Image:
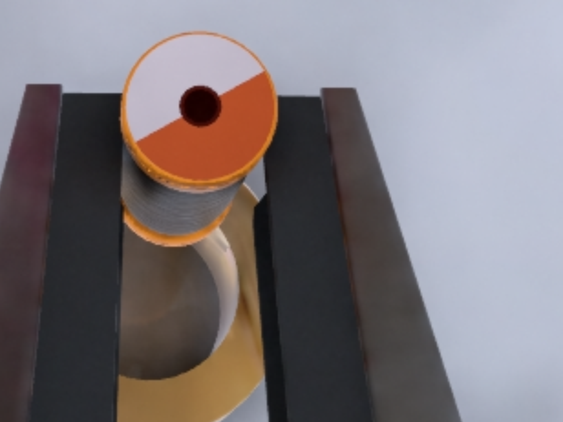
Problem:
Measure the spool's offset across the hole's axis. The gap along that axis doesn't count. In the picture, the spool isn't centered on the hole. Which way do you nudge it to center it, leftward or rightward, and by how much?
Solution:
Leftward, 2.6 mm
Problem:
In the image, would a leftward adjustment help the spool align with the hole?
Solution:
Yes
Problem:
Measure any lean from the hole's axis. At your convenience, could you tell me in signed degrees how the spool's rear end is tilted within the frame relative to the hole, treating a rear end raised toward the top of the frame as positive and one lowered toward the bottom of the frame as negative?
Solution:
-6°
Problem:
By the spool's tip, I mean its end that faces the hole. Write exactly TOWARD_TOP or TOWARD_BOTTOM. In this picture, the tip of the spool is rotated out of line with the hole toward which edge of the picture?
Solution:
TOWARD_TOP
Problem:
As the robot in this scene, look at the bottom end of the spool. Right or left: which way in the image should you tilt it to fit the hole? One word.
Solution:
left
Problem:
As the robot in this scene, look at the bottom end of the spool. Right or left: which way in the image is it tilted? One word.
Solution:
right
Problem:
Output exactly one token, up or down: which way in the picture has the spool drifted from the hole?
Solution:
up
